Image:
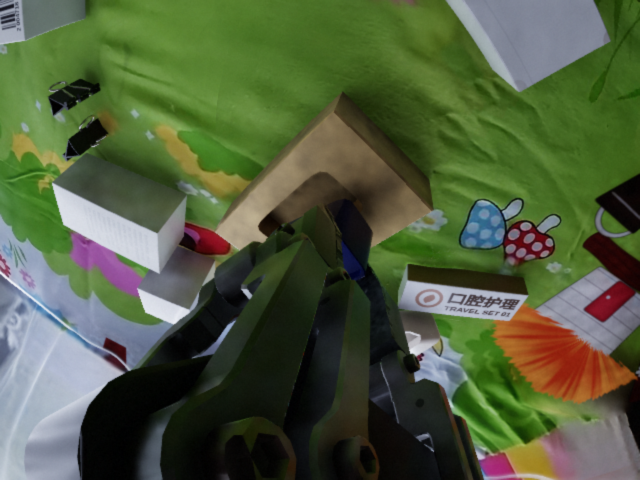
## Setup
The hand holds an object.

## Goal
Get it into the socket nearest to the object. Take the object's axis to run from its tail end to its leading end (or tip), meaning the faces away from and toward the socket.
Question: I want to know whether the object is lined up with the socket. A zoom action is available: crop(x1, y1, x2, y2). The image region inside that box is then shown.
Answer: crop(220, 110, 440, 330)
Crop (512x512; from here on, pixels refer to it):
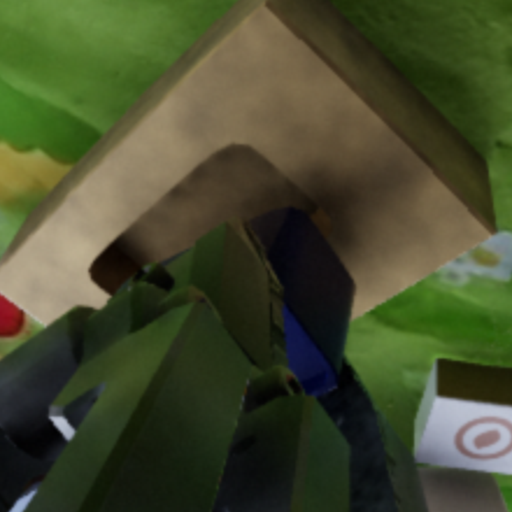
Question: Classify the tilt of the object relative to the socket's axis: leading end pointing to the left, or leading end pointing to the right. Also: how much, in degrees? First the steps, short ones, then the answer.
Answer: Leading end at [234, 286]
10 mm back along its center line: [218, 319]
If it were straight, that would be at [223, 322]
The difference has a component of 6.6 px to the left
At about 5.47 px/mm, that's 6.6 / 5.47 = 1.2 mm
Its tail end leans asin(1.2 / 10) = 7° that way, so its leading end points to the right
Answer: Right, 7 degrees
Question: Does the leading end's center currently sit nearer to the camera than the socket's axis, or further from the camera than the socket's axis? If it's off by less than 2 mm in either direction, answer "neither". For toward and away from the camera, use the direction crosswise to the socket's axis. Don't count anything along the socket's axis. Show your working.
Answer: Leading end at [234, 286], socket at [201, 251]
Gap along the axis ≈ 3.4 mm
Pushed straight in, it lands at [237, 274]
Its miss has a component of 11.5 px further from the camera
Scale that way ≈ 3.82 px/mm
Offset = 11.5 / 3.82 = 3.0 mm
Answer: Further
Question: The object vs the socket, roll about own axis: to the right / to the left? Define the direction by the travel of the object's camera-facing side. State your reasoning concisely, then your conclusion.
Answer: Across its leading end, its midline runs from [198, 240] to [267, 329]
Matched to the socket, that would run from [190, 245] to [275, 325]
So it's rolled about 10° to the right
Answer: Right
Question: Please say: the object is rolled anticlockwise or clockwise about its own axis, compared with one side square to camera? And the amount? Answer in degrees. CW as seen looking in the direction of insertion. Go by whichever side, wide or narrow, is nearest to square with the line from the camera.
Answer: Clockwise, 33 degrees
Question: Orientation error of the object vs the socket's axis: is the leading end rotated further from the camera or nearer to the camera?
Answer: Further
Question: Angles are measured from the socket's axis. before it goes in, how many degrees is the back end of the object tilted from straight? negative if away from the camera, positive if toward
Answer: +2°
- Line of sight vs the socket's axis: 42 degrees
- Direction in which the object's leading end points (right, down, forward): [0.29, -0.62, 0.73]
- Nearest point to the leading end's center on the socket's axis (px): [197, 262]
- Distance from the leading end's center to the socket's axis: 8.5 mm
